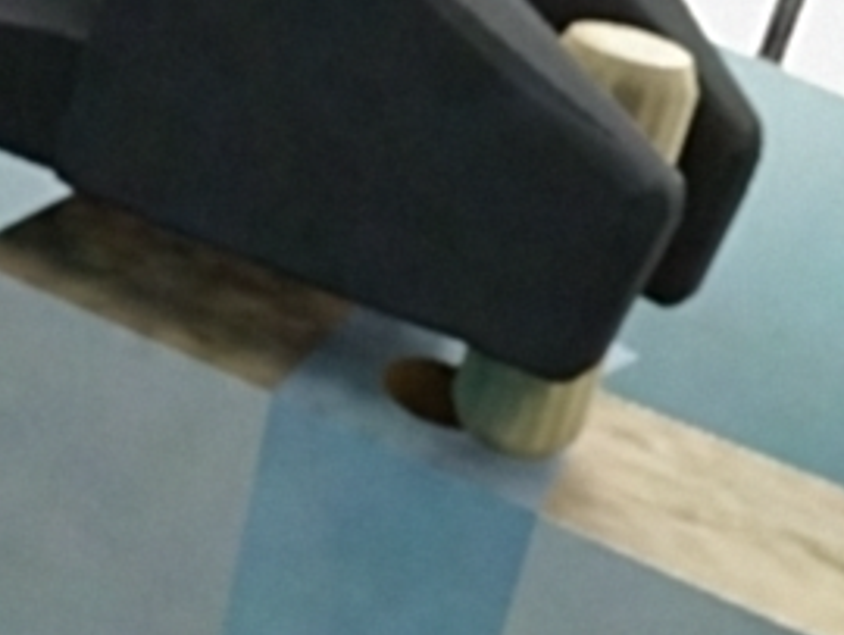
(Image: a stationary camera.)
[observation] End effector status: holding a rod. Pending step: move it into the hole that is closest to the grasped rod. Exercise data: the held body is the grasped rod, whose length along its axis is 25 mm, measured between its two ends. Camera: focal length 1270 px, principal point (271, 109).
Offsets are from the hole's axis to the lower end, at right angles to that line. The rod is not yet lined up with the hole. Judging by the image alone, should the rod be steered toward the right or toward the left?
Toward the left
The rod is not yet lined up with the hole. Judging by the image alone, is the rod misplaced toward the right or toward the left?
Toward the right
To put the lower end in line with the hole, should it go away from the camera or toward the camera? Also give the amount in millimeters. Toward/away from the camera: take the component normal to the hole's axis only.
1.9 mm away
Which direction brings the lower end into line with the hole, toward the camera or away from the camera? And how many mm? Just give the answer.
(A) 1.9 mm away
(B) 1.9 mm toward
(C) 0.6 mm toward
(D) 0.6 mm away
A
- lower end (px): (511, 428)
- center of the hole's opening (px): (444, 393)
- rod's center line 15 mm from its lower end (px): (580, 206)
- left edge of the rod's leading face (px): (448, 406)
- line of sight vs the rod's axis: 60°
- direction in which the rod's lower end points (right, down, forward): [-0.20, 0.92, 0.33]
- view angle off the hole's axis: 60°
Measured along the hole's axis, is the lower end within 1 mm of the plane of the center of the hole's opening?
yes
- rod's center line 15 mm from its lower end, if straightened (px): (584, 207)
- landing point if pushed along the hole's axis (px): (509, 433)
